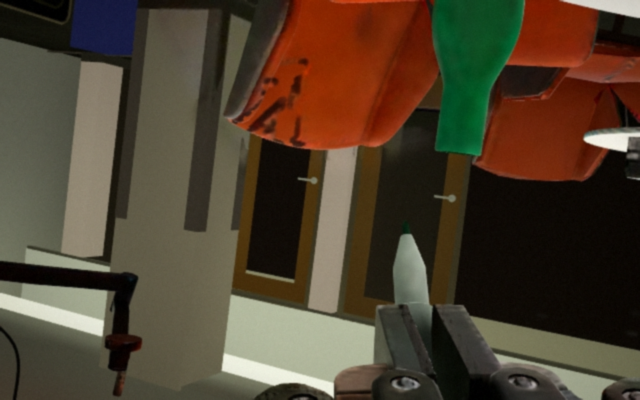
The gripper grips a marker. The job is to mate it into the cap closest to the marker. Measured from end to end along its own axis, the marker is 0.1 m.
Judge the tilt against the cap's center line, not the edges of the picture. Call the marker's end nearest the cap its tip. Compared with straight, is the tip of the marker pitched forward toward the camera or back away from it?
The tip is pitched back away from the camera.
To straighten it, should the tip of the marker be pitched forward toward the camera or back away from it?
The tip should be pitched forward toward the camera.
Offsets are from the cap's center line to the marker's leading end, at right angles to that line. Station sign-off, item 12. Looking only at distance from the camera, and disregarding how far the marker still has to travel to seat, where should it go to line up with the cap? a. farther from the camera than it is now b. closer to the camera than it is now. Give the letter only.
b
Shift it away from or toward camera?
Toward
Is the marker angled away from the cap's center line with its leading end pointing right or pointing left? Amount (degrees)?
Left, 12 degrees
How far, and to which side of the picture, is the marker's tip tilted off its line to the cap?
12° to the left
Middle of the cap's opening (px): (457, 153)
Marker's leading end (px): (404, 218)
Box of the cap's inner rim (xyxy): [437, 150, 477, 155]
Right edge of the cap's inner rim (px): (477, 155)
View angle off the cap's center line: 88 degrees
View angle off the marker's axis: 65 degrees
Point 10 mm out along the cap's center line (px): (451, 195)
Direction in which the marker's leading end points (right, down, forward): [-0.02, -0.89, 0.45]
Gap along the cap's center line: 18.1 mm
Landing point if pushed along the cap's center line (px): (414, 150)
